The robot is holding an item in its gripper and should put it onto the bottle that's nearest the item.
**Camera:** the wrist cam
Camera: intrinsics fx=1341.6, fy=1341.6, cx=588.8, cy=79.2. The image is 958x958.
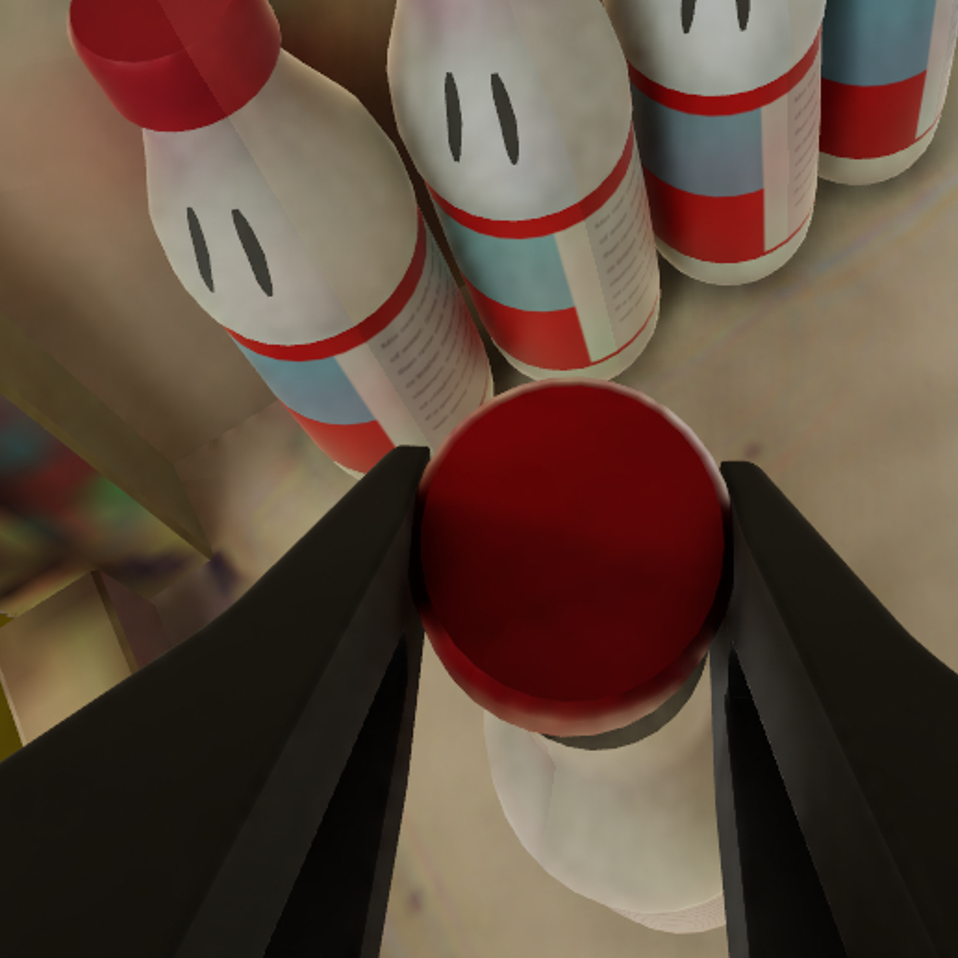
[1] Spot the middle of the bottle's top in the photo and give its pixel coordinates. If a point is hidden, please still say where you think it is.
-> (597,625)
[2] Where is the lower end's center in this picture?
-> (570,567)
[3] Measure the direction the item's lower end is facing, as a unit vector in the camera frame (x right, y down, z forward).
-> [-0.02, 0.48, 0.87]
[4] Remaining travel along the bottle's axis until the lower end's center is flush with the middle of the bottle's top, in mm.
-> Can't tell exactly when looking along the axis: roughly 12 to 27 mm. A side view would help.
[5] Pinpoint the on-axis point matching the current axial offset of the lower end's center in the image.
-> (572,573)
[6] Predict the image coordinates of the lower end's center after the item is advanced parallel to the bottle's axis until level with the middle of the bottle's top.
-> (595,619)
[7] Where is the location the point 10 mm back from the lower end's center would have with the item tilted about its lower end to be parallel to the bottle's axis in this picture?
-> (554,533)
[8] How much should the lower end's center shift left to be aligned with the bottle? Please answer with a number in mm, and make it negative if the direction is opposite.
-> -0.2
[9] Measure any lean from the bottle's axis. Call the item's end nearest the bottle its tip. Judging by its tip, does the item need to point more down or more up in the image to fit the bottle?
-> down
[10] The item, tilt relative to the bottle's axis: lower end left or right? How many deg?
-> left, 8 degrees
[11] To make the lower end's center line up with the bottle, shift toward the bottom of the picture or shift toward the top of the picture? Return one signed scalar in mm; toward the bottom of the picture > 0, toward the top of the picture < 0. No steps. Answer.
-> 0.5
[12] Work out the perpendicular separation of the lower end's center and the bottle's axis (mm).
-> 0.5 mm
